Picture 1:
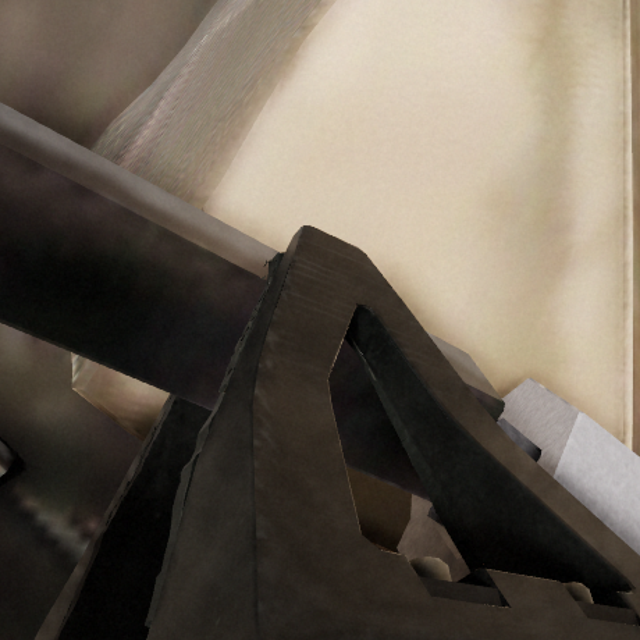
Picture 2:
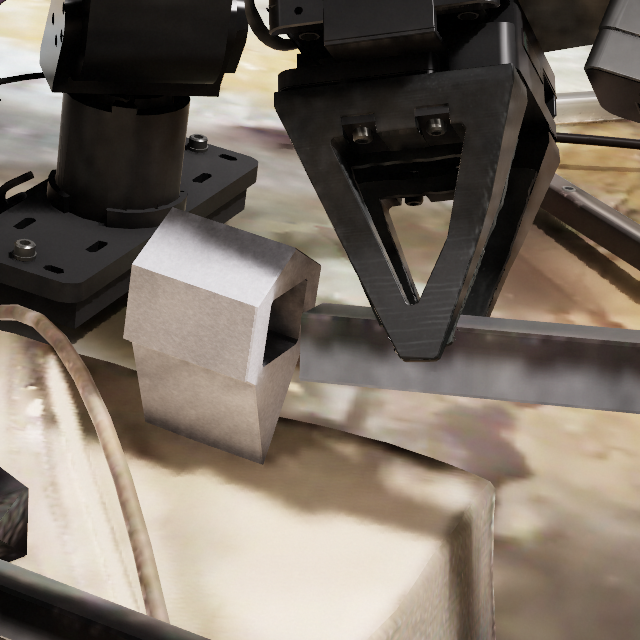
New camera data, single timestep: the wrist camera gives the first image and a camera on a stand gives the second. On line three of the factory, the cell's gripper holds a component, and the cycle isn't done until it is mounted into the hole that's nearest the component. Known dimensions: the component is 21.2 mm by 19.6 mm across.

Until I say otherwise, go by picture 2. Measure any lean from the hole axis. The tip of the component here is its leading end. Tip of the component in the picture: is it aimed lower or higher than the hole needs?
lower
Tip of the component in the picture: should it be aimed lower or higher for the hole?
higher
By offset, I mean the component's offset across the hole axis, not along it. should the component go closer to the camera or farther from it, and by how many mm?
farther from the camera, 4 mm
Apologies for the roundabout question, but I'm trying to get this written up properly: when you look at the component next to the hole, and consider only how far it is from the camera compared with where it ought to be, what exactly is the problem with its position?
It's too close to the camera
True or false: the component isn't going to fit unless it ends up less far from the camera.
False
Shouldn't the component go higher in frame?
Yes
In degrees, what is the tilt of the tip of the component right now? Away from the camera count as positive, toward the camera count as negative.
-3°
